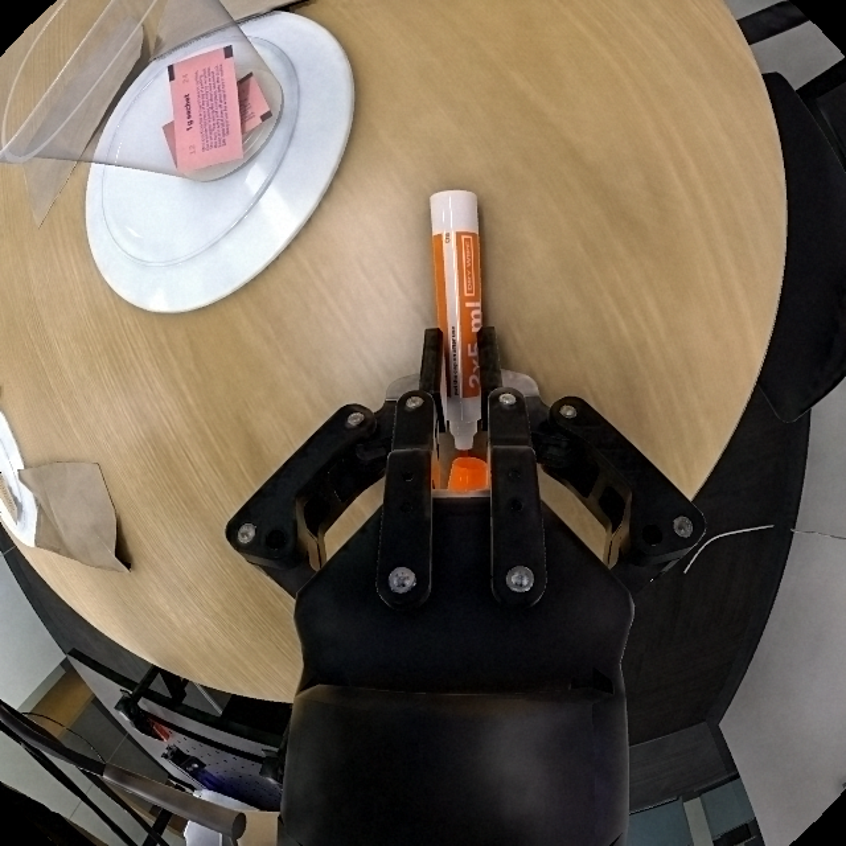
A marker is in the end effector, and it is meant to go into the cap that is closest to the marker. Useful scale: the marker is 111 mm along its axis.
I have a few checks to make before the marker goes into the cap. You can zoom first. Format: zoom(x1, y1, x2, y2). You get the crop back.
zoom(390, 360, 530, 500)
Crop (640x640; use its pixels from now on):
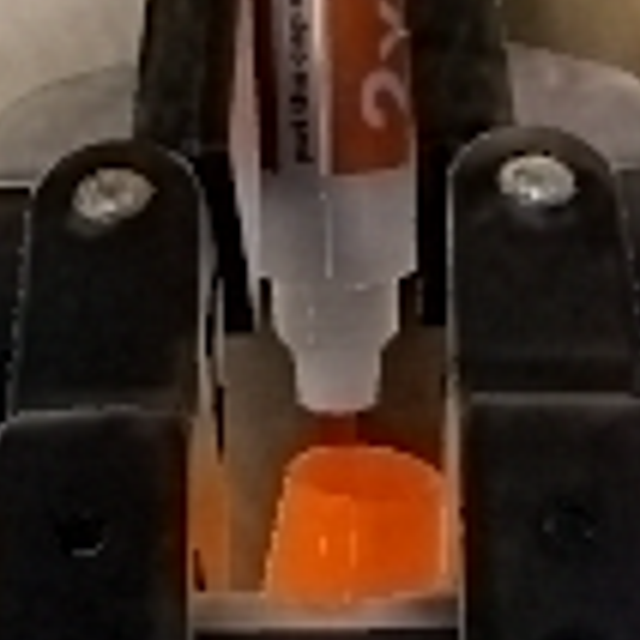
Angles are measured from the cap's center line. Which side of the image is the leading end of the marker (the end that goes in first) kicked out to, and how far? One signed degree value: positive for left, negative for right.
-6°
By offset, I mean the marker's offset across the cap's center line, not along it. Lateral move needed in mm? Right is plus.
2.8 mm
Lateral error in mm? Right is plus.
-2.8 mm
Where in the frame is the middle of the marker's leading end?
[338, 454]
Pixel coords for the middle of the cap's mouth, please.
[366, 473]
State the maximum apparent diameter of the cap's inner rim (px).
133
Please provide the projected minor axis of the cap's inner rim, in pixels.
51
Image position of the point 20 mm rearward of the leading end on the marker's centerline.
[334, 252]
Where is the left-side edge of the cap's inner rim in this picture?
[299, 466]
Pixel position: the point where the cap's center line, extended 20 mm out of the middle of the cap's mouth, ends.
[387, 273]
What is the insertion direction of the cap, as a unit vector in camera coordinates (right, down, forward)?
[-0.06, 0.95, 0.29]
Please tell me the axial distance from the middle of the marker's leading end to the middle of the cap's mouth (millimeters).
1.7
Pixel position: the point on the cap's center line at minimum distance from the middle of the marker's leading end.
[368, 457]
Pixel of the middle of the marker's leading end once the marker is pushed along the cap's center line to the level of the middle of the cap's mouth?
[337, 470]
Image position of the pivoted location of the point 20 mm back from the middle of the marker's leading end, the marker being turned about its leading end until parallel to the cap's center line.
[358, 253]
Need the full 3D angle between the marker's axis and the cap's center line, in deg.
6
